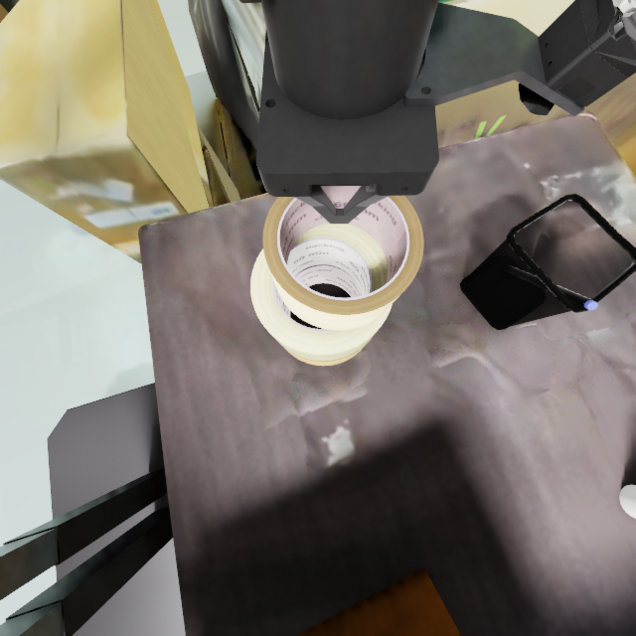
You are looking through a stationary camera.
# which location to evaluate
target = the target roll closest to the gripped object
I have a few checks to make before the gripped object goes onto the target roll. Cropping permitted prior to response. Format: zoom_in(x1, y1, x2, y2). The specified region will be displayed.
zoom_in(150, 120, 450, 420)
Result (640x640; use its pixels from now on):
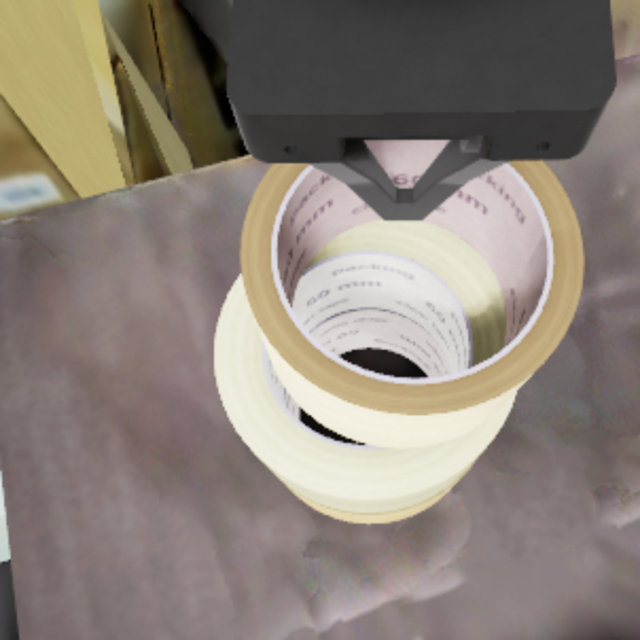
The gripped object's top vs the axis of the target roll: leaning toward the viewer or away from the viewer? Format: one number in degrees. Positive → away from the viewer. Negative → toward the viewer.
-1
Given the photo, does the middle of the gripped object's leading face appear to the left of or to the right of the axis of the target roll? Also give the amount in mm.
Right, 11 mm
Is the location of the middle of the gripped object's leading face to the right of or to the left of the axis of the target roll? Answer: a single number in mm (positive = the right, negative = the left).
+11
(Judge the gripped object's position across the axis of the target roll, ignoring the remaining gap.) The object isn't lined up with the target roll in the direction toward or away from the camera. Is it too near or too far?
Too far
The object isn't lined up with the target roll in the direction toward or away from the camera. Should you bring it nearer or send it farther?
Nearer
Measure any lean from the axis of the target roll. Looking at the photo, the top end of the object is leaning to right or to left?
right
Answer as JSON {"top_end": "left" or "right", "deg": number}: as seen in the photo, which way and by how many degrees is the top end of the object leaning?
{"top_end": "right", "deg": 2}
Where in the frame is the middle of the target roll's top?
(367, 345)
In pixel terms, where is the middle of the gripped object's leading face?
(399, 314)
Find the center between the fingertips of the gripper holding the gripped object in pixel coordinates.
(403, 192)
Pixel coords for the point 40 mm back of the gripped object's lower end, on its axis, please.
(410, 259)
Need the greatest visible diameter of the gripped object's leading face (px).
271 px
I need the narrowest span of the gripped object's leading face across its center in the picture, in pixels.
251 px
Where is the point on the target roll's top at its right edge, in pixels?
(523, 349)
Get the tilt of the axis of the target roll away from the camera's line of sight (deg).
21°
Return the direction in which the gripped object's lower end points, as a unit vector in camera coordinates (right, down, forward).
[-0.01, 0.23, 0.97]
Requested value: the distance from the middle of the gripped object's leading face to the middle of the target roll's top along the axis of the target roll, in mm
8 mm
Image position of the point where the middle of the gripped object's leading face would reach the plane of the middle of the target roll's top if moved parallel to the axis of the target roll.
(398, 323)
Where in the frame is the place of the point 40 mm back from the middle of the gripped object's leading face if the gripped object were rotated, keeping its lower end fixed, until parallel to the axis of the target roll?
(404, 258)
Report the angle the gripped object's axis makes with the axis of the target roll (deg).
2°
